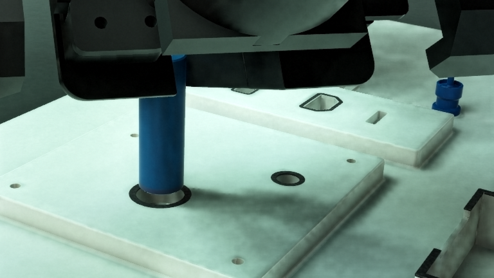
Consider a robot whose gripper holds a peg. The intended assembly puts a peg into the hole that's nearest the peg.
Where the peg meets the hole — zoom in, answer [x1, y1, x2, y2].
[70, 80, 220, 230]
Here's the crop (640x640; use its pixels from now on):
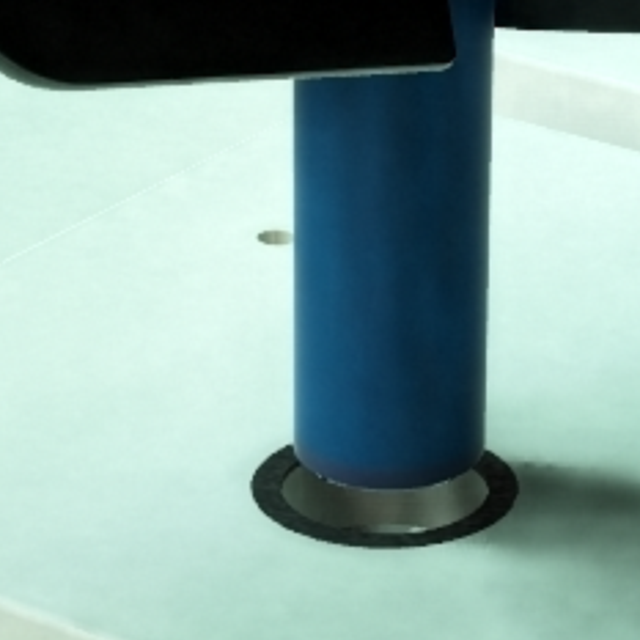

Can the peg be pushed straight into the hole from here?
Yes. It's lined up and straight, so push it straight in.
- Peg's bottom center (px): (389, 449)
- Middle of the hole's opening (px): (385, 485)
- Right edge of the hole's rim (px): (489, 486)
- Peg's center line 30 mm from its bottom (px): (392, 114)
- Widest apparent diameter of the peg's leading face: 191 px
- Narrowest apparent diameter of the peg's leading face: 88 px
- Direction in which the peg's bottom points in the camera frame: [-0.05, 0.91, 0.42]
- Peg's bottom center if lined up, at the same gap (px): (385, 449)
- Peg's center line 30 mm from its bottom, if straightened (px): (395, 111)
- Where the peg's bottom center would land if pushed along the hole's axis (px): (388, 485)
